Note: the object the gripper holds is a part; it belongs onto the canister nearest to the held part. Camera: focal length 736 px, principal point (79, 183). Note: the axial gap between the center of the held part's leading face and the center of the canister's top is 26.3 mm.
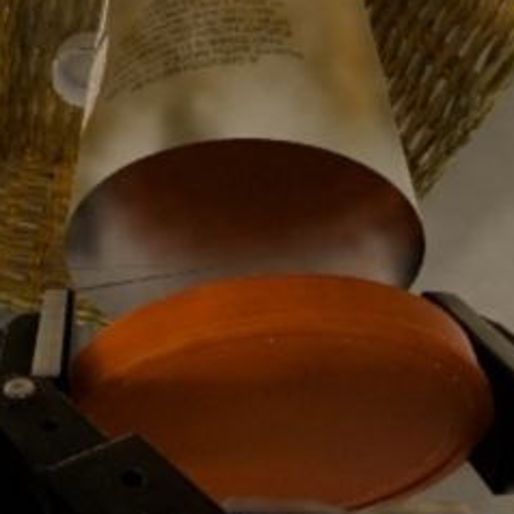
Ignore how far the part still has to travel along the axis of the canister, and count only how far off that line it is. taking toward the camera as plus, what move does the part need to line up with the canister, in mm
+8 mm
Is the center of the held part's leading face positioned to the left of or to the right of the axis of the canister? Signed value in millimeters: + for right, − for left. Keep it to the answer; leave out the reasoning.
3
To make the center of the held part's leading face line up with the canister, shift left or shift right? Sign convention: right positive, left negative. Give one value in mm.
-3
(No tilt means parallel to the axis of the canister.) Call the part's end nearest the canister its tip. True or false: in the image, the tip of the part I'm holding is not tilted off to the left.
False
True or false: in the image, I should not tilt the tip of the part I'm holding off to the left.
True
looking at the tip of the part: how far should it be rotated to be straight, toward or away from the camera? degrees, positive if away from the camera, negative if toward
-2.6°
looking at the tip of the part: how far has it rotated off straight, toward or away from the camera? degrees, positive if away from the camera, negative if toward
+2.6°
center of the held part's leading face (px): (259, 400)
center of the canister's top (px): (236, 264)
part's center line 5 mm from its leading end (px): (264, 424)
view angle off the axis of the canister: 53.3 degrees
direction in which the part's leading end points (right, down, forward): [0.00, -0.69, 0.72]
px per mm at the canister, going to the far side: 2.9
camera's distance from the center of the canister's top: 15.7 cm
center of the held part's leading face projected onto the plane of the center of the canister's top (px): (253, 286)
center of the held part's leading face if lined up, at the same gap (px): (240, 379)
